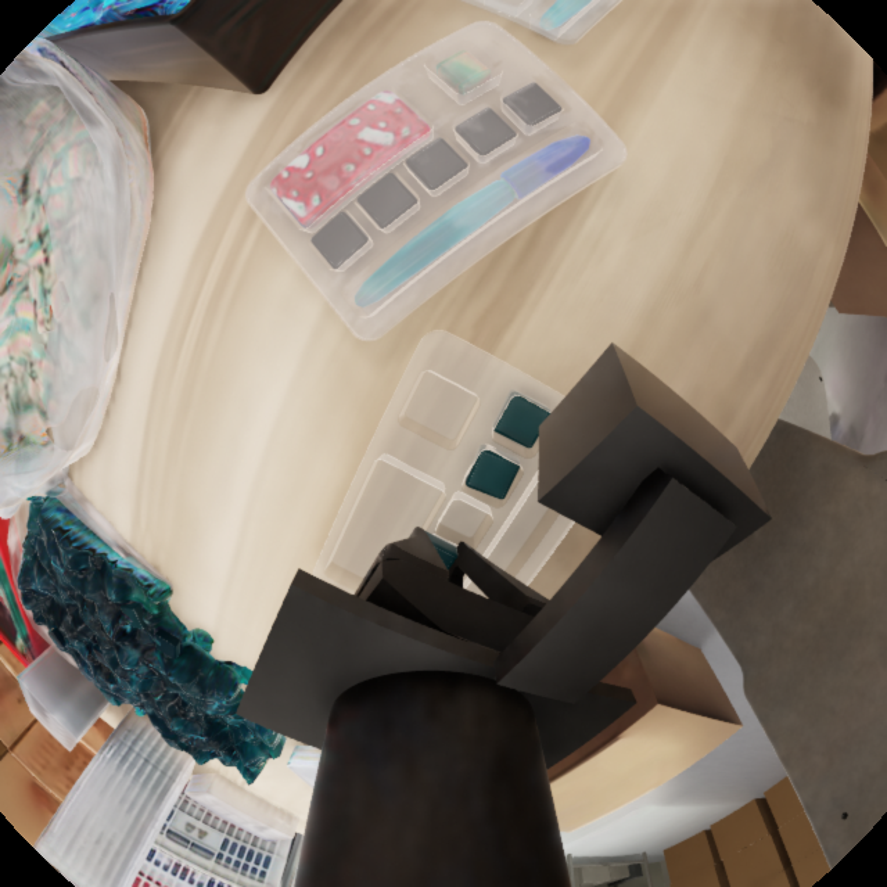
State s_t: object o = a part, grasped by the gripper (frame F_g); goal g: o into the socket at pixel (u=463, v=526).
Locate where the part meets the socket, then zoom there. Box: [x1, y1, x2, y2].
[340, 460, 530, 650]
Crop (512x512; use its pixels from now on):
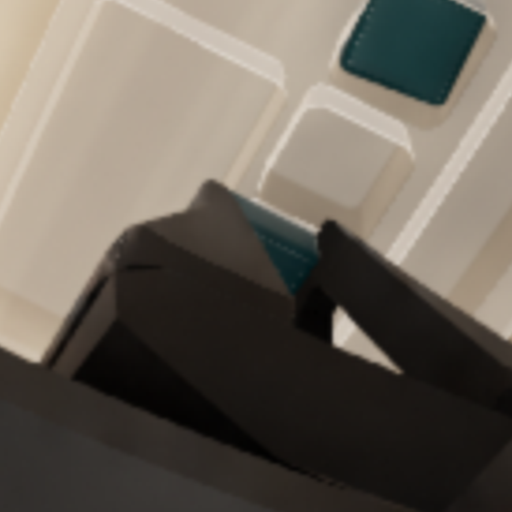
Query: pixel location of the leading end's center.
(243, 248)
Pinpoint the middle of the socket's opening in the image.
(334, 179)
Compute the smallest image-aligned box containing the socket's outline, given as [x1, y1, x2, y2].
[248, 99, 422, 253]
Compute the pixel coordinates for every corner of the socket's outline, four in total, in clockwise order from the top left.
(309, 99), (422, 155), (357, 253), (248, 201)
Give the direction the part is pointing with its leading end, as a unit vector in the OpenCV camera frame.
[0.00, -0.29, 0.96]
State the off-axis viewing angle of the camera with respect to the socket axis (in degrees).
28°
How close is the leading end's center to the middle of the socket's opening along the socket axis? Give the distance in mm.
3.6 mm
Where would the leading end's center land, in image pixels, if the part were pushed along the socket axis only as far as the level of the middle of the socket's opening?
(245, 238)
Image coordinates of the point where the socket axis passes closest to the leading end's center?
(333, 188)
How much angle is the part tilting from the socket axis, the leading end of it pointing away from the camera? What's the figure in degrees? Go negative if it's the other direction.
0
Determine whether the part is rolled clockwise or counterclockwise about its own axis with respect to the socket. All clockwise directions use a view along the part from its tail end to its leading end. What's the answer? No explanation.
clockwise
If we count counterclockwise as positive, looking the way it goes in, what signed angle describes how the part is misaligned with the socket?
-3°
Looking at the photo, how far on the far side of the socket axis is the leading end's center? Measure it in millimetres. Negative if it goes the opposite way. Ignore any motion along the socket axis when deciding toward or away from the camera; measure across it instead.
14.7
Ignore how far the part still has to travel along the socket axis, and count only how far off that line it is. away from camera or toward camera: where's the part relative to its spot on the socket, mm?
away from camera, 14.7 mm
